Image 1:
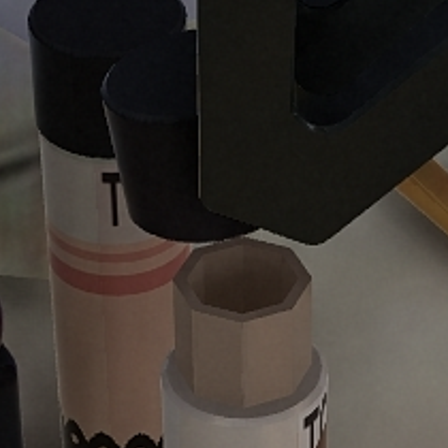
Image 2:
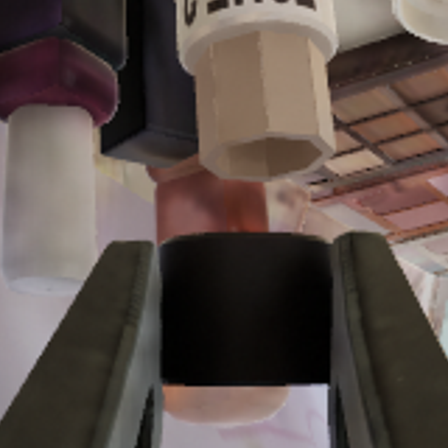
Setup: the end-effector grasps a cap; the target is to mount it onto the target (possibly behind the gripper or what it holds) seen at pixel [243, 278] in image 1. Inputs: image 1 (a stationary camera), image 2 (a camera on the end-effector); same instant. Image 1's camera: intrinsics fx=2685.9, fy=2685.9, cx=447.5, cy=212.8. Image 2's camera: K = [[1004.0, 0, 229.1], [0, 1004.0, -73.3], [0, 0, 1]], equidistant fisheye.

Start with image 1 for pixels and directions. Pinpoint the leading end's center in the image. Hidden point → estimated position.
x=217, y=196

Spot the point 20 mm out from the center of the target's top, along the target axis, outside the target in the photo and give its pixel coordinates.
x=240, y=129

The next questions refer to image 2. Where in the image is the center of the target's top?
x=268, y=158

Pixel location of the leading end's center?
x=246, y=243

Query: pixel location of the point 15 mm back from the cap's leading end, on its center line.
x=246, y=376

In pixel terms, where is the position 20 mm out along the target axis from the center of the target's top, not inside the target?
x=283, y=332

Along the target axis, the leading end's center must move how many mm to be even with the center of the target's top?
9.0 mm

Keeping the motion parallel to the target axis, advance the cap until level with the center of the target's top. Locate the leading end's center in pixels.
x=240, y=168

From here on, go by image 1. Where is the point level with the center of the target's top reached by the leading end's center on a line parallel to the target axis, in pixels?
x=219, y=261

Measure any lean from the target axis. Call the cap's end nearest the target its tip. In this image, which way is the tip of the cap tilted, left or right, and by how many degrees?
Right, 9 degrees

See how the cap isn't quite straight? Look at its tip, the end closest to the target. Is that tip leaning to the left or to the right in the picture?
Right

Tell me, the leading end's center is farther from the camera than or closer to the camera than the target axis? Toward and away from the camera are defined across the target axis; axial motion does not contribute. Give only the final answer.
farther

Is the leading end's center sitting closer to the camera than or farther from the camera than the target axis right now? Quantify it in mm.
farther, 3.2 mm

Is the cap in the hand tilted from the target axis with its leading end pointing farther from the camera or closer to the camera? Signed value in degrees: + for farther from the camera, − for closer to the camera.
-4

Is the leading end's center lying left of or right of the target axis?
left

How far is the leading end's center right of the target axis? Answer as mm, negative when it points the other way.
-2.6
